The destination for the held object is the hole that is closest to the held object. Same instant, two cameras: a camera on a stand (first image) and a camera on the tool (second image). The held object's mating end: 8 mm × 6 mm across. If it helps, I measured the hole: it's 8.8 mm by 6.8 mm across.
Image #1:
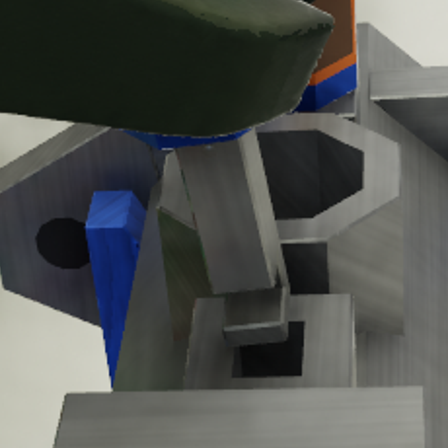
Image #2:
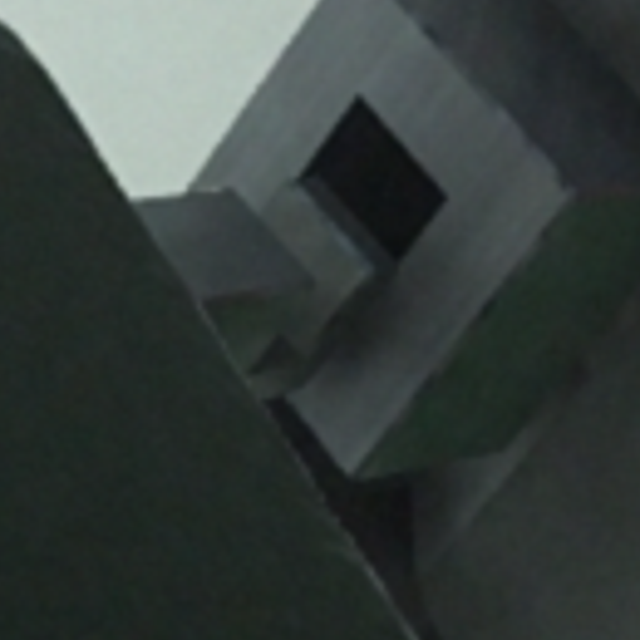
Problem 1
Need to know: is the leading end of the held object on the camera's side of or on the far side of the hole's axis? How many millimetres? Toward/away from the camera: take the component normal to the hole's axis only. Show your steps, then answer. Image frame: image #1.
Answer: Image #1: leading end at x=258, y=318, hole at x=268, y=349
Image #2: leading end at x=309, y=282, hole at x=351, y=214
Let g be the gap along the axis, d the offset away from image #1's camera, and s the offset to the right in image #1
s ≈ -0.7 mm
In image #1 it looks 3.0 mm out along the axis: 0.79 g + 0.62 d = 3.0
In image #2 it looks 2.9 mm across the axis (down is positive): 0.74 d - 0.68 s = 2.9
Solving: g = 1.2 mm, d = 3.3 mm
Final answer: far side, 3.3 mm
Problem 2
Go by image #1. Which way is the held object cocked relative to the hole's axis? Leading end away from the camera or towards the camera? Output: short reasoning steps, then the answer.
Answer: Leading end at x=258, y=318
20 mm back along its center line: x=219, y=153
If it were straight, that would be at x=243, y=143
The difference has a component of 6.5 px towards the camera
At about 5.72 px/mm, that's 6.5 / 5.72 = 1.1 mm
Its tail end leans asin(1.1 / 20) = 3° that way, so its leading end points away from the camera
Final answer: away
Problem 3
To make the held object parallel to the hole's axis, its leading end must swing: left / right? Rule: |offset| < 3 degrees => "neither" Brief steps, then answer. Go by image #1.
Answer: Leading end at x=258, y=318
20 mm back along its center line: x=219, y=153
If it were straight, that would be at x=243, y=143
The difference has a component of 25.0 px left
At about 11.11 px/mm, that's 25.0 / 11.11 = 2.3 mm
Its tail end leans asin(2.3 / 20) = 7° that way, so its leading end points right
Final answer: left
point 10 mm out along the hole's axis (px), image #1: x=261, y=264
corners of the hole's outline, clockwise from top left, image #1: x=236, y=322, x=305, y=320, x=302, y=376, x=230, y=378
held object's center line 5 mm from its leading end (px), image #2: x=247, y=294
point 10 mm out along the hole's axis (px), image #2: x=203, y=226
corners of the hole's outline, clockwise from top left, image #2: x=358, y=90, x=450, y=197, x=344, y=338, x=257, y=230
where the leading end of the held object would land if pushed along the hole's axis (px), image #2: x=328, y=280
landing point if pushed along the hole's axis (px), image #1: x=259, y=329
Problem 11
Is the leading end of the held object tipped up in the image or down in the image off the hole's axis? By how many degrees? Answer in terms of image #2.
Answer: up, 2 degrees
